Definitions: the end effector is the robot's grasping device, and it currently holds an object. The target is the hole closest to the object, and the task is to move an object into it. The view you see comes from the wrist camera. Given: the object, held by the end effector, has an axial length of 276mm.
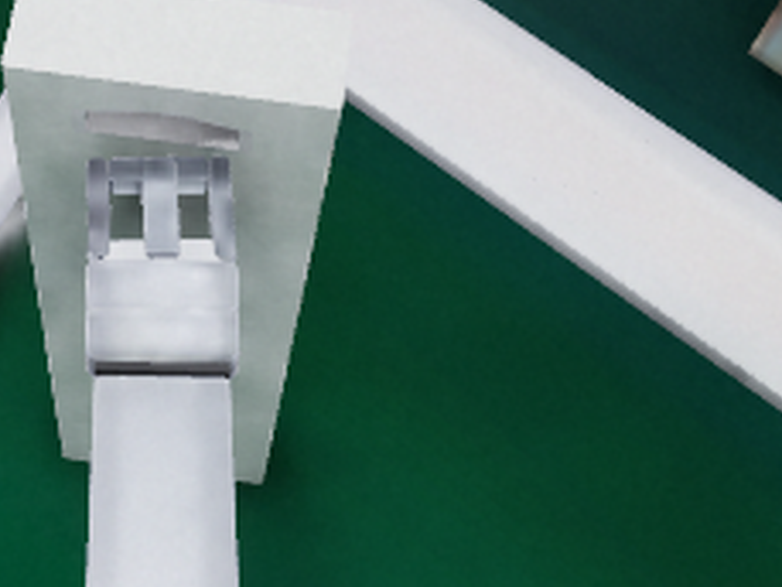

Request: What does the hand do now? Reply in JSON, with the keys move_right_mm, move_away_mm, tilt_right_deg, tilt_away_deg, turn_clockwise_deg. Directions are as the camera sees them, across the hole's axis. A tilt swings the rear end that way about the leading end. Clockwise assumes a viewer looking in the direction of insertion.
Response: {"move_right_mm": -0.5, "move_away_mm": -3.6, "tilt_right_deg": -7, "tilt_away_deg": 2, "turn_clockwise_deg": 0}
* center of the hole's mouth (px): (161, 127)
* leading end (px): (160, 157)
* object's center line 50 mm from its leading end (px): (155, 467)
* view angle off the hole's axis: 45°
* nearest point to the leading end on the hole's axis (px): (159, 138)
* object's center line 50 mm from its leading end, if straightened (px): (106, 466)
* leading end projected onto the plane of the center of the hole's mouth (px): (161, 147)
